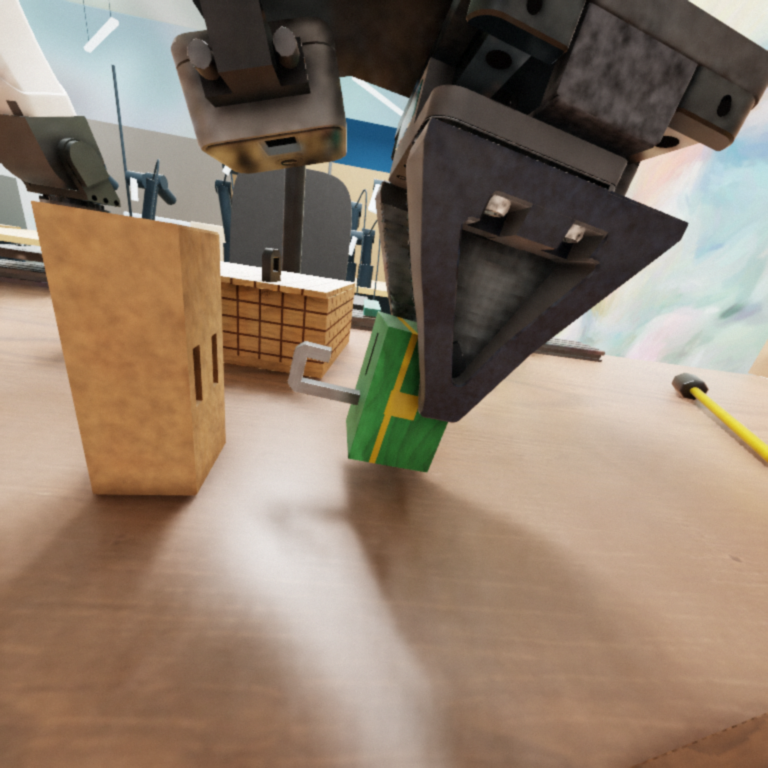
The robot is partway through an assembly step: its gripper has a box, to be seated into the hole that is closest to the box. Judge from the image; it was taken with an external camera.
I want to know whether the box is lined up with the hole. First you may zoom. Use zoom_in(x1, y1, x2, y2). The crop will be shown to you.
zoom_in(140, 150, 490, 500)
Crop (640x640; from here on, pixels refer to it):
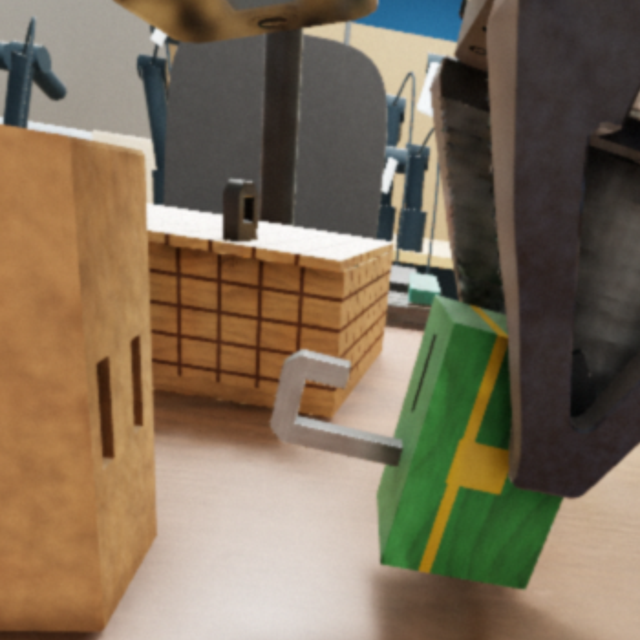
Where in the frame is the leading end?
[277, 392]
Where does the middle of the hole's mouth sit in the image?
[137, 385]
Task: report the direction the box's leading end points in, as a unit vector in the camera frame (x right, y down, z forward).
[-0.95, -0.23, -0.23]
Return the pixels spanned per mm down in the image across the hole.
4.7
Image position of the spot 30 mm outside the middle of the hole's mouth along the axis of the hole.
[282, 397]
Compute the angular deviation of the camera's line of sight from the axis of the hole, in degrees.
73°
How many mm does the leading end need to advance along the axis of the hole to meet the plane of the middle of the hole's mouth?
29.3 mm
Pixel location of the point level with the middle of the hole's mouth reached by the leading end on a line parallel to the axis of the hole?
[127, 379]
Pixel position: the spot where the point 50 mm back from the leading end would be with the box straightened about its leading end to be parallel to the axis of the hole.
[503, 412]
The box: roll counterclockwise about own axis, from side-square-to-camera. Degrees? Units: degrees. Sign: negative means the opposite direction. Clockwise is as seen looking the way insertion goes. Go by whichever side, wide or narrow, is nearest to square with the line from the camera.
20
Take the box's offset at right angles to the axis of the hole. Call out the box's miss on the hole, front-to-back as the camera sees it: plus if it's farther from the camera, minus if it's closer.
-6.0 mm
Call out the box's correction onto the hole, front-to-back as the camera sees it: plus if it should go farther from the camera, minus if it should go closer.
+6.0 mm
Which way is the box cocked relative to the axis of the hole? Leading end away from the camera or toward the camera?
Toward
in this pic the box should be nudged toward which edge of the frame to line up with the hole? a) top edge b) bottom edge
b
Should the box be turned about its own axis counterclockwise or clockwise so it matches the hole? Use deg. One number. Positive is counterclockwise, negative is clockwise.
0
